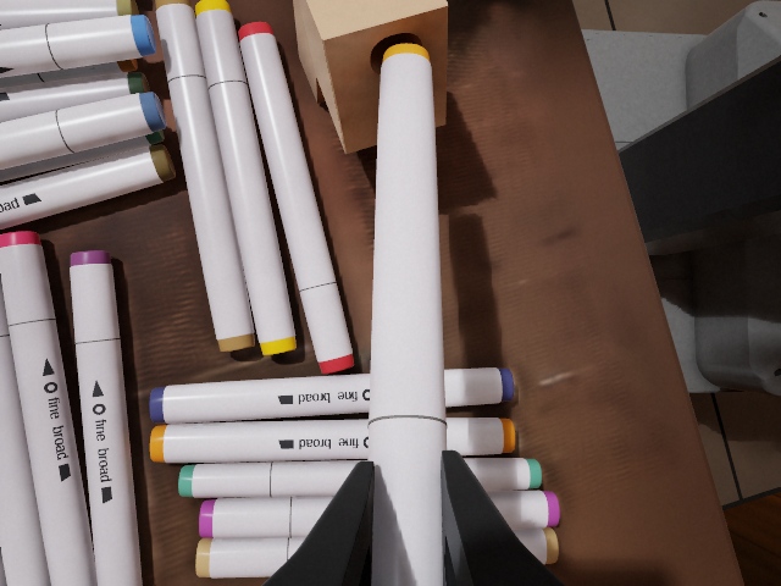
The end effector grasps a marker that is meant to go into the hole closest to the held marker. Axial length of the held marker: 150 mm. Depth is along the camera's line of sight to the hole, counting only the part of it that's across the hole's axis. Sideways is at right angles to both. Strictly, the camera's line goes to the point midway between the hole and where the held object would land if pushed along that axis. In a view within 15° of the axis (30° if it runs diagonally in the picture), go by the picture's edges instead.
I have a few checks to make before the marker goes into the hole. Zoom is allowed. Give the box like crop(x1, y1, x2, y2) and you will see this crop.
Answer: crop(330, 20, 540, 230)
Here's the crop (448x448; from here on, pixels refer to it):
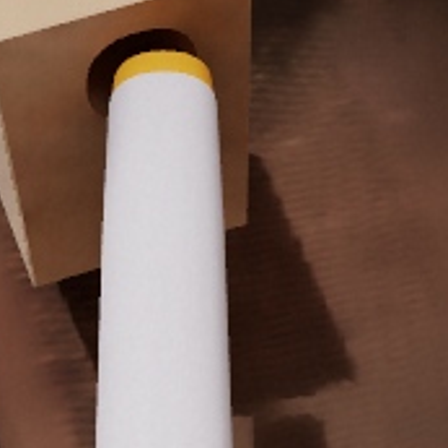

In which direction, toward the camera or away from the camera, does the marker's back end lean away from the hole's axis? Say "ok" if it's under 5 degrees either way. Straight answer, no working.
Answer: toward

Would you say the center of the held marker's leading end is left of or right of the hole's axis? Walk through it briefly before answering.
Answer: Leading end at (162, 85), hole at (142, 76)
Gap along the axis ≈ 2.8 mm
Pushed straight in, it lands at (156, 72)
Its miss has a component of 14.7 px right
Scale that way ≈ 7.05 px/mm
Offset = 14.7 / 7.05 = 2.1 mm
Final answer: right

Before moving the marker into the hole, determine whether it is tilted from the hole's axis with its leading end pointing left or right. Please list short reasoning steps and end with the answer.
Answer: Leading end at (162, 85)
50 mm back along its center line: (162, 356)
If it were straight, that would be at (290, 343)
The difference has a component of 118.9 px left
At about 8.13 px/mm, that's 118.9 / 8.13 = 14.6 mm
Its back end leans asin(14.6 / 50) = 17° that way, so its leading end points right
Final answer: right
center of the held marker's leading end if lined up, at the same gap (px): (148, 88)
